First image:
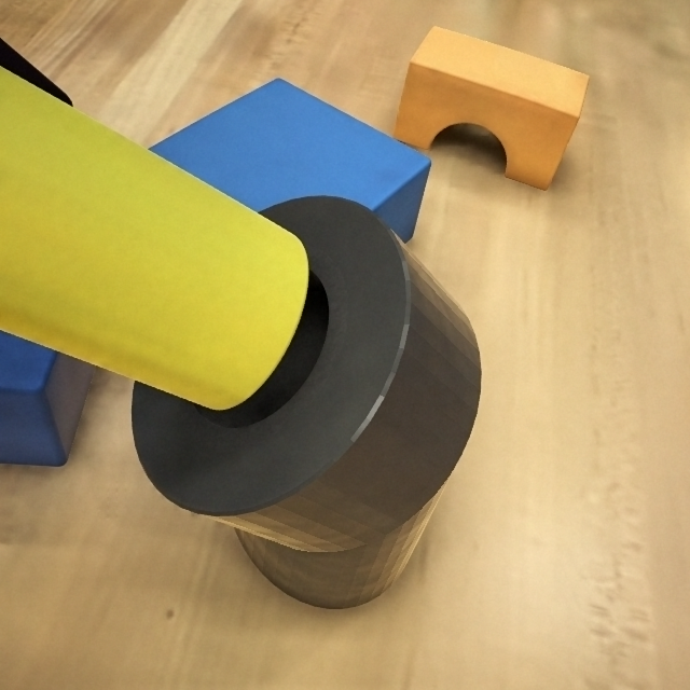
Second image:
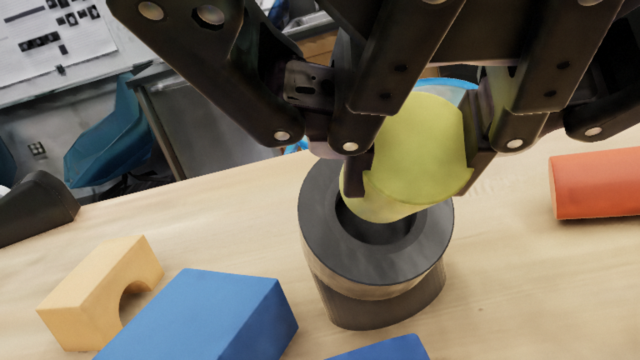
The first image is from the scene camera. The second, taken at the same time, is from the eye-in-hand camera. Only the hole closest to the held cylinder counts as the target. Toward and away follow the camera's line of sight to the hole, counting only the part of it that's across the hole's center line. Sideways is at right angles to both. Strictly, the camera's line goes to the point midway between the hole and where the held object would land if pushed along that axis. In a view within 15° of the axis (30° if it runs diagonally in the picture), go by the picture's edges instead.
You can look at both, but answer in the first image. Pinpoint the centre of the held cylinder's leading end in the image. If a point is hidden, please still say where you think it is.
[250, 320]
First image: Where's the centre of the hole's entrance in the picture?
[255, 341]
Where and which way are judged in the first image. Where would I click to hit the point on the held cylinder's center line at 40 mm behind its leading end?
[62, 229]
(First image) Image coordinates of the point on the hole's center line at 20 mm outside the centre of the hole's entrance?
[192, 299]
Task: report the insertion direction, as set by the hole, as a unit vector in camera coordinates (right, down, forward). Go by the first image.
[0.54, 0.42, 0.73]
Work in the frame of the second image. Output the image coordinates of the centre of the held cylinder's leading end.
[379, 183]
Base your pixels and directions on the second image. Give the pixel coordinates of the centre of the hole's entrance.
[376, 207]
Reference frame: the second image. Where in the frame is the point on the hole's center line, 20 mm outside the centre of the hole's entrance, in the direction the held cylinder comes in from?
[381, 190]
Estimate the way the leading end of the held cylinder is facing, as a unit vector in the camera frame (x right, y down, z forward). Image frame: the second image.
[-0.03, 0.18, 0.98]
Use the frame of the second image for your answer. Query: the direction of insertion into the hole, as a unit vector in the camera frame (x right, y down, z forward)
[-0.01, 0.42, 0.91]
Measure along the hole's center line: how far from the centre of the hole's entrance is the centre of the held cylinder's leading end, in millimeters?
10.4 mm
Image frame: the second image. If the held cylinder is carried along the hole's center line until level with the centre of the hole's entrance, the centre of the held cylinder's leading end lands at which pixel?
[376, 192]
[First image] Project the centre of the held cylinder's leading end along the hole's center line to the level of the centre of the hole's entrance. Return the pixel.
[281, 342]
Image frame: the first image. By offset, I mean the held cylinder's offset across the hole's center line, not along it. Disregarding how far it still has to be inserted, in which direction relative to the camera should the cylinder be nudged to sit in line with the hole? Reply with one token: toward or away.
away
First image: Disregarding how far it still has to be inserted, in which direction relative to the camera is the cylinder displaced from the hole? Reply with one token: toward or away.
toward
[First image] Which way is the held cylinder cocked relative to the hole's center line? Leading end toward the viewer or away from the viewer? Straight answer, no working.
toward
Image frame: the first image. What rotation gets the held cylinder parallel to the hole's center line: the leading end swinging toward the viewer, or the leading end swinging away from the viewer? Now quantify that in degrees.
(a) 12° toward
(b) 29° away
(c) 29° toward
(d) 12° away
d
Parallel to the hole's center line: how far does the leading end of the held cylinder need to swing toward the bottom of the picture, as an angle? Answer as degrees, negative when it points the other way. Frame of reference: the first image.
8
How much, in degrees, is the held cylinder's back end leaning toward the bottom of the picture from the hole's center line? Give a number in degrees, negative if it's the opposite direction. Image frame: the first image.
8
